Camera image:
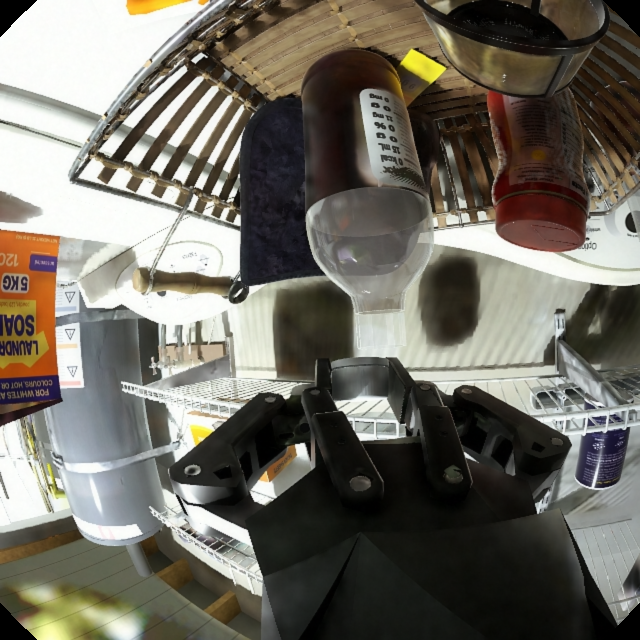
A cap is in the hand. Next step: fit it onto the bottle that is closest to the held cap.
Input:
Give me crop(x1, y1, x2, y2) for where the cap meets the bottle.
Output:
crop(270, 310, 430, 470)
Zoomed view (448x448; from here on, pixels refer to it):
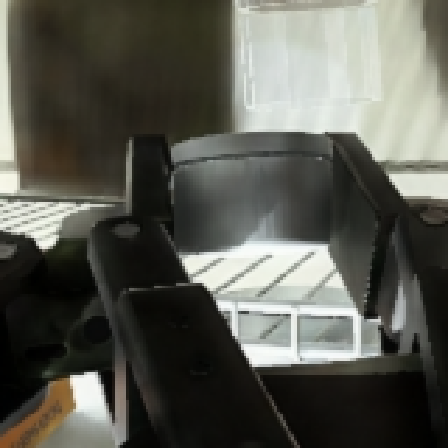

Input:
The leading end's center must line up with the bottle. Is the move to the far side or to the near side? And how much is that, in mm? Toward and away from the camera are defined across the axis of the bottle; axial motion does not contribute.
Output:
Unclear from this view: somewhere between 16.0 mm to the near side and 12.0 mm to the far side. A closer look or another angle would help.

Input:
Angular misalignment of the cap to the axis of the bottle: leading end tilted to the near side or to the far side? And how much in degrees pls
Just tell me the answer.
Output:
Far side, 15°

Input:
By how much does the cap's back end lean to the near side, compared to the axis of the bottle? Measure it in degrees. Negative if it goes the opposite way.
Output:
+15
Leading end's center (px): (250, 145)
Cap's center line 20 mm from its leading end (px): (256, 249)
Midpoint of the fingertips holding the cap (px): (243, 174)
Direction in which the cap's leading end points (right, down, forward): [-0.03, -0.95, 0.30]
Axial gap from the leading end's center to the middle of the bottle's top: 7.4 mm
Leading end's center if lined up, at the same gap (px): (314, 143)
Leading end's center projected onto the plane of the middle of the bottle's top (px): (248, 106)
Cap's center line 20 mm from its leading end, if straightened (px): (256, 246)
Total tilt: 15°
